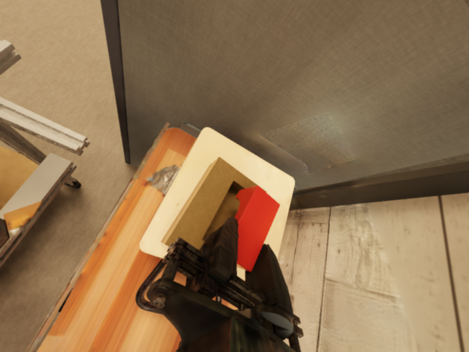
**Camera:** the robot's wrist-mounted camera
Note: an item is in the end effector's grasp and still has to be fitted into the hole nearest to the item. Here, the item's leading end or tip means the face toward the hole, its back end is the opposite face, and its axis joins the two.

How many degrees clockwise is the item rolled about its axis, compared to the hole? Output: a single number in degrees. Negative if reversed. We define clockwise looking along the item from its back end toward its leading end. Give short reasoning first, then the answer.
Across its leading end, its midline runs from (218, 256) to (249, 198)
Matched to the hole, that would run from (220, 257) to (248, 197)
So it's rolled about 3° clockwise
Answer: 3
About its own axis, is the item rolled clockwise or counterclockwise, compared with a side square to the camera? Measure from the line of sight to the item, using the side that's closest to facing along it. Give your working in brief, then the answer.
Across its leading end, its midline runs from (218, 256) to (249, 198)
Square to the camera, that would run from (234, 260) to (237, 192)
So it's rolled about 29° clockwise
Answer: Clockwise
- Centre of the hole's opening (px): (232, 216)
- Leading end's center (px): (235, 225)
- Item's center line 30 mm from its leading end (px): (254, 226)
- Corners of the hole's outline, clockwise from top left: (233, 180), (257, 197), (231, 256), (201, 239)
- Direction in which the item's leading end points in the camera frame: [-0.50, 0.20, 0.85]
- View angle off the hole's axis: 27 degrees
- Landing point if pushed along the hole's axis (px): (231, 225)
